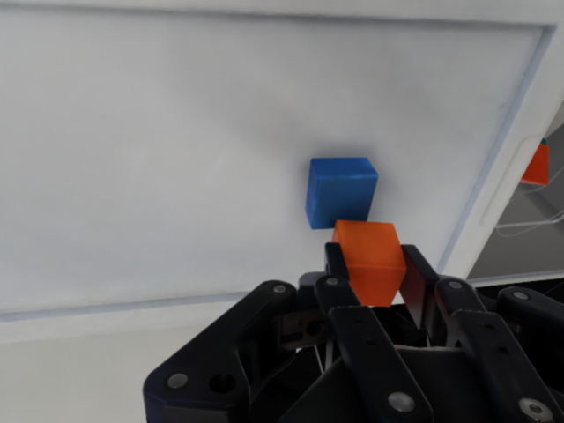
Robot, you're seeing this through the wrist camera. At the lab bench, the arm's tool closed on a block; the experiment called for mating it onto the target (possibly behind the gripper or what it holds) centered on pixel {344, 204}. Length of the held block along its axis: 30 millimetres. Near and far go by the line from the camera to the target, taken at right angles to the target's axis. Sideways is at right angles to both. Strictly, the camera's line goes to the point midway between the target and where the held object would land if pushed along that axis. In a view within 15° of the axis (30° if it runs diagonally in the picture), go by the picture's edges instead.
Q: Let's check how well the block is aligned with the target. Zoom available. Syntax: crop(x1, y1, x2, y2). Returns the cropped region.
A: crop(270, 120, 480, 330)
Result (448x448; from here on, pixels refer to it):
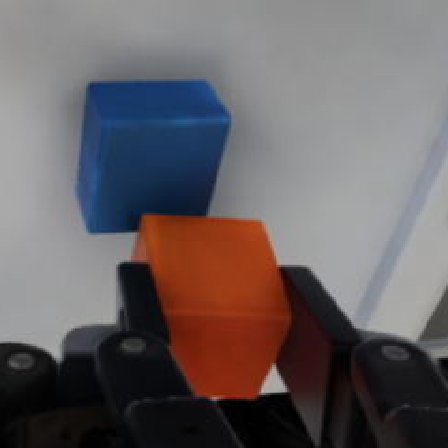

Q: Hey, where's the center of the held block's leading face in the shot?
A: [188, 259]

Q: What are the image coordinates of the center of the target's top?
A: [158, 179]

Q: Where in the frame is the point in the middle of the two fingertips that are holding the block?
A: [209, 302]

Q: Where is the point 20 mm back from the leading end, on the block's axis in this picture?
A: [202, 323]

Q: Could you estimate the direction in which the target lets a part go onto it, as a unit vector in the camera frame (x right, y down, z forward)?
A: [-0.16, -0.61, 0.77]

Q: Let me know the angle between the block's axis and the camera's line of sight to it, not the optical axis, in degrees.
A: 47

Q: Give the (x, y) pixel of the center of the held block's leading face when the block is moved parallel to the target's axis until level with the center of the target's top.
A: [183, 247]

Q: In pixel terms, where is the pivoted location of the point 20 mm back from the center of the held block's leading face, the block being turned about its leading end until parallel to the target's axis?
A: [217, 320]

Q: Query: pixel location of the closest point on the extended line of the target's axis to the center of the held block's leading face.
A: [164, 191]

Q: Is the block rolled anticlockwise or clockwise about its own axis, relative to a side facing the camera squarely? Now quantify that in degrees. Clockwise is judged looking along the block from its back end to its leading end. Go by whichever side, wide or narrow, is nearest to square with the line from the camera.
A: 21° clockwise

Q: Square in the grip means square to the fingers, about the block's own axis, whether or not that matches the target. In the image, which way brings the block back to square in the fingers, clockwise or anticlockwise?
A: anticlockwise

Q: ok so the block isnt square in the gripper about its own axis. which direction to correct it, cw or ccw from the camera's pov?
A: ccw

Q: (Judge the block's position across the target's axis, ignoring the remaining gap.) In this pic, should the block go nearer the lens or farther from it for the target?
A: Nearer

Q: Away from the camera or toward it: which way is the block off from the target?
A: away

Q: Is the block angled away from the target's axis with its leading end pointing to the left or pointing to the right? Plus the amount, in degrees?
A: 10° right
